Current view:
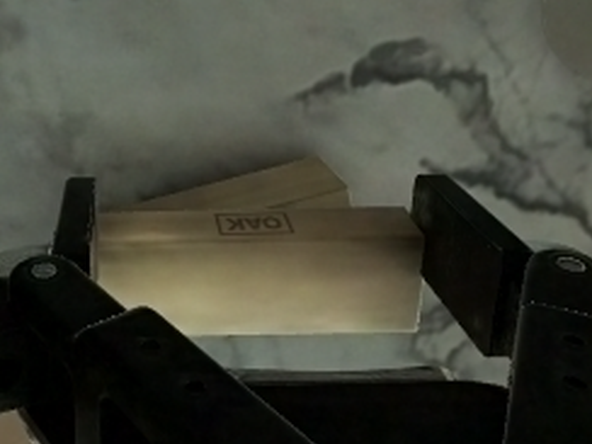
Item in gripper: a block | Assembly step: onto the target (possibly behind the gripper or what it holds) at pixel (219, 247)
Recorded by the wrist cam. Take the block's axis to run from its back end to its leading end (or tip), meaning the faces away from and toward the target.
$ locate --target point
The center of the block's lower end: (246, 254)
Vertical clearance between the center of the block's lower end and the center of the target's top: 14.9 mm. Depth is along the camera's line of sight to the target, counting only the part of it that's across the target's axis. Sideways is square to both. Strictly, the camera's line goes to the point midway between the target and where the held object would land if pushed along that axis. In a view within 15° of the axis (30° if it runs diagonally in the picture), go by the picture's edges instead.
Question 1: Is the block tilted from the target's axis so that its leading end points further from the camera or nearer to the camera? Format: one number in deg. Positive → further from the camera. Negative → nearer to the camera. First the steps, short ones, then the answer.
If it were straight, the block would be seen about 30° from end-on
It's seen about 33° from end-on
Its back end leans 33 - 30 = 3° further from the camera, so its leading end points nearer to the camera
Final answer: -3
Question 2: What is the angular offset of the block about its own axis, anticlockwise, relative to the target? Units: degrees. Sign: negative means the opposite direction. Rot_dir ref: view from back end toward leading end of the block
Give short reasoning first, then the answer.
Across its leading end, its midline runs from (92, 257) to (400, 251)
Matched to the target, that would run from (97, 287) to (399, 220)
So it's rolled about 13° clockwise
Final answer: -13
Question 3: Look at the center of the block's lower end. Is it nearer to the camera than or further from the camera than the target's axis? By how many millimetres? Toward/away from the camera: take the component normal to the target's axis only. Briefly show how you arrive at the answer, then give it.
Leading end at (246, 254), target at (219, 247)
Gap along the axis ≈ 14.9 mm
Pushed straight on, it lands at (233, 227)
Its miss has a component of 12.3 px nearer to the camera
Scale that way ≈ 3.44 px/mm
Offset = 12.3 / 3.44 = 3.6 mm
Final answer: Nearer, 3.6 mm
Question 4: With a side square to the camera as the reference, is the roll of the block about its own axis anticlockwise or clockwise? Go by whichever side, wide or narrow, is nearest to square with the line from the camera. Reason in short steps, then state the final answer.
Across its leading end, its midline runs from (92, 257) to (400, 251)
Square to the camera, that would run from (100, 295) to (397, 211)
So it's rolled about 17° clockwise
Final answer: Clockwise
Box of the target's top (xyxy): [77, 185, 360, 307]
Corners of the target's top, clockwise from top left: (77, 257), (350, 185), (360, 236), (91, 307)
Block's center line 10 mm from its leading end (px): (253, 277)
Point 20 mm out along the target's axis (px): (235, 285)
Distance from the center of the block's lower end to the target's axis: 6.5 mm
